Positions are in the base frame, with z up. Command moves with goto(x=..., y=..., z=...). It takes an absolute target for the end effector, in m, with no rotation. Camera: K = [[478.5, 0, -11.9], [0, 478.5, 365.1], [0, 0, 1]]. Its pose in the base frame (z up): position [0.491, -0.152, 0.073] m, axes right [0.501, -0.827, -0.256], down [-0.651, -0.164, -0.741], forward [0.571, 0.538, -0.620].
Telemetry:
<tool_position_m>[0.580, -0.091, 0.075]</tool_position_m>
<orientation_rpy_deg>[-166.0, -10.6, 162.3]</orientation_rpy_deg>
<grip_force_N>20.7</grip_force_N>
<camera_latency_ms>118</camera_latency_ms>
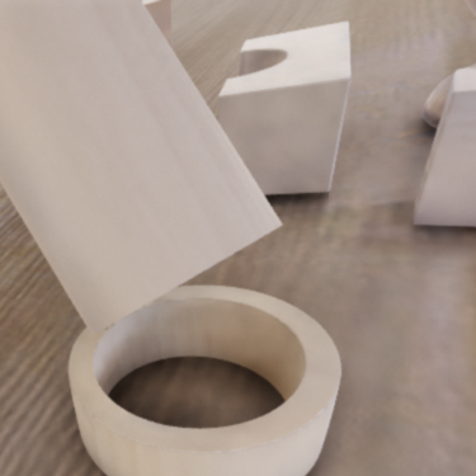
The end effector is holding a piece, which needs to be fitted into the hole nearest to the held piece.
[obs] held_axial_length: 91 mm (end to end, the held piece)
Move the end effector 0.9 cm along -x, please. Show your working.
Now at [0.580, -0.091, 0.075]
Move by [-0.009, 0.000, 0.000]
x: 0.580 - 0.009 = 0.571
y: -0.091 + 0.000 = -0.091
z: 0.075 + 0.000 = 0.075
=> goto(x=0.571, y=-0.091, z=0.075)
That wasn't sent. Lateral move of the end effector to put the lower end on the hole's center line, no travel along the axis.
goto(x=0.580, y=-0.093, z=0.075)
